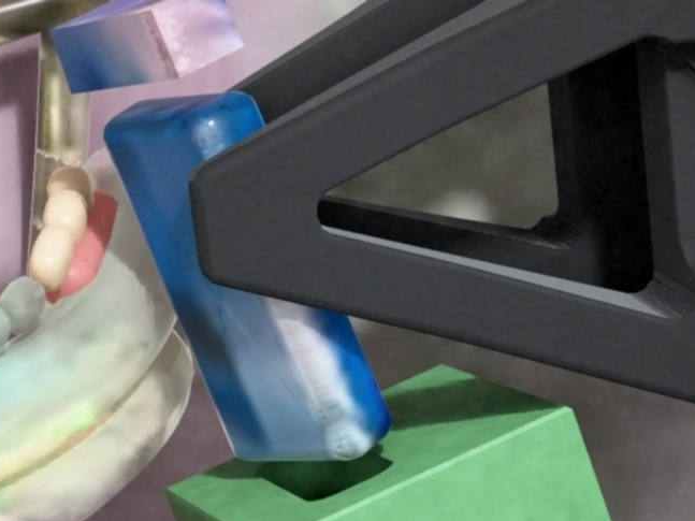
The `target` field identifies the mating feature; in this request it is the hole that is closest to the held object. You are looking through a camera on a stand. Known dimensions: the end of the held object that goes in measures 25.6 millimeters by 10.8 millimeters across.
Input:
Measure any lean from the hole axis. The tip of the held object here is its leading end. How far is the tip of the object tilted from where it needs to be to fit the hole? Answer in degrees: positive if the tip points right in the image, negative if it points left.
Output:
+2°
